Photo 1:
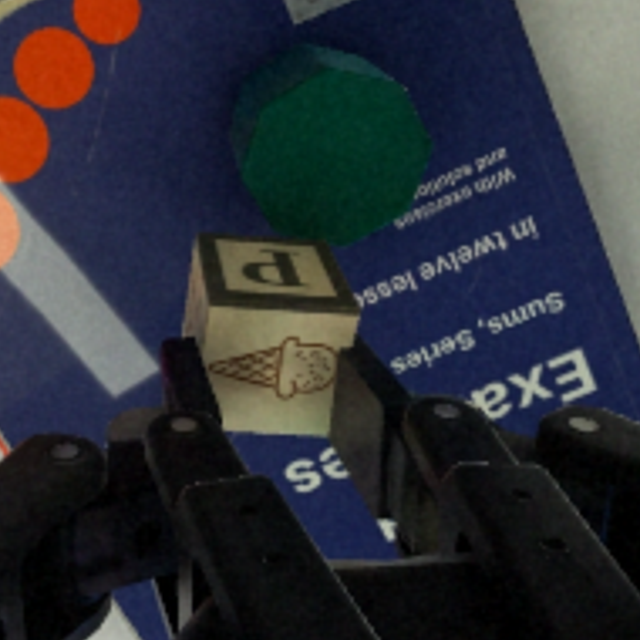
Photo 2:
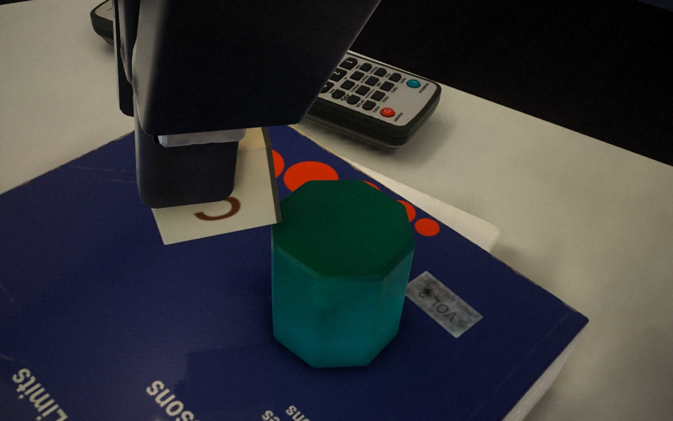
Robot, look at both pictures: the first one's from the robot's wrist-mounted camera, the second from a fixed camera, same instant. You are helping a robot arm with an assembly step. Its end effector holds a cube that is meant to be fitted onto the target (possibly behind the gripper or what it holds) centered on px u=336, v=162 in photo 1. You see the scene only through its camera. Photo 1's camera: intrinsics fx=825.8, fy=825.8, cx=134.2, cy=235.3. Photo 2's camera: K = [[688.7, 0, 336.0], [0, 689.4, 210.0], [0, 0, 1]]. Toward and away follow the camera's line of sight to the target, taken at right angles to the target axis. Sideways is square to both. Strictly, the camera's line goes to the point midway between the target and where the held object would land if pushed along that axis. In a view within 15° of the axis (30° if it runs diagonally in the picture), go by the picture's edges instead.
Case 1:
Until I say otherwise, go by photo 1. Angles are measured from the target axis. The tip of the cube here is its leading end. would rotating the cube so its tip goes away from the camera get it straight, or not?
yes
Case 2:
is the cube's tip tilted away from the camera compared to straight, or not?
no
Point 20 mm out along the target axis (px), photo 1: (354, 189)
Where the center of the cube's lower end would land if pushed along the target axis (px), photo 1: (249, 290)
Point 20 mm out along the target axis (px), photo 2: (347, 167)
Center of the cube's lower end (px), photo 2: (217, 194)
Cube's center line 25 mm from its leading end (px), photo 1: (269, 361)
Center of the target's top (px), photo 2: (342, 224)
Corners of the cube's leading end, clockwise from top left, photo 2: (157, 168), (264, 149), (282, 223), (163, 246)
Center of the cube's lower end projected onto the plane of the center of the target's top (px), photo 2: (217, 202)
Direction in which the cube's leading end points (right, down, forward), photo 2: [0.03, 0.65, 0.76]
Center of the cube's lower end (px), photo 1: (251, 296)
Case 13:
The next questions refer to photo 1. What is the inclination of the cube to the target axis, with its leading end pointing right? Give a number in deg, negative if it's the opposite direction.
-1.5
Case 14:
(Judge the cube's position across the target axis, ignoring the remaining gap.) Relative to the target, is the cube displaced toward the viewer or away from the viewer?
Away from the viewer
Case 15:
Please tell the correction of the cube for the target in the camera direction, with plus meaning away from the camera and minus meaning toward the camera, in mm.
-21.8 mm
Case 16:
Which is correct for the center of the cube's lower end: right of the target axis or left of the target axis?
Left
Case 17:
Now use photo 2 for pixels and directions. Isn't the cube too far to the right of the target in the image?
No
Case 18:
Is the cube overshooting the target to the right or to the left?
left
